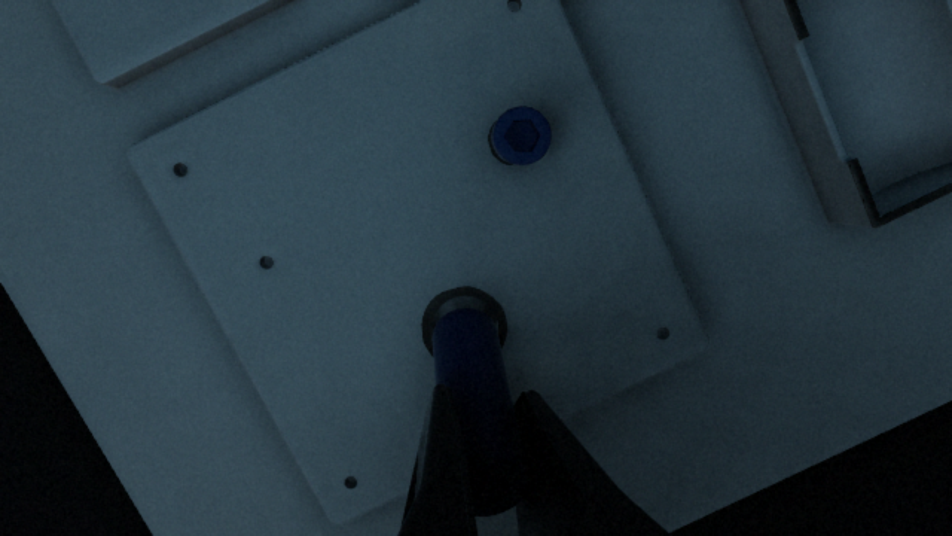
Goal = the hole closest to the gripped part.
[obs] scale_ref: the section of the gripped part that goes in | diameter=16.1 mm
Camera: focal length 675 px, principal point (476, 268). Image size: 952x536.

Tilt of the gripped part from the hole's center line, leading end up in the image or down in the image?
up
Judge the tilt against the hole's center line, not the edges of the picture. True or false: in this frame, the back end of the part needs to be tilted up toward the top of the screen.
True
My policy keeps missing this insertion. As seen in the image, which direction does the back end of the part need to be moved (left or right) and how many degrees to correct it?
Left, 3.7 degrees
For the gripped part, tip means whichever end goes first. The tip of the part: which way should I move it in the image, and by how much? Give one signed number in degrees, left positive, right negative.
-3.7°
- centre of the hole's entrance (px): (465, 329)
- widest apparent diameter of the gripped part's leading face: 65 px
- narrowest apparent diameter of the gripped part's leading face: 54 px
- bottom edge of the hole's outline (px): (465, 361)
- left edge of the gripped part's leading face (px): (432, 336)
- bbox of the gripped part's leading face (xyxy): [432, 307, 496, 361]
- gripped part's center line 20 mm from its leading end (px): (472, 385)
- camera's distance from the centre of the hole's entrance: 17.3 cm
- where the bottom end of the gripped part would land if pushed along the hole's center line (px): (464, 329)
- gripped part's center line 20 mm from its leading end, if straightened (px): (466, 356)
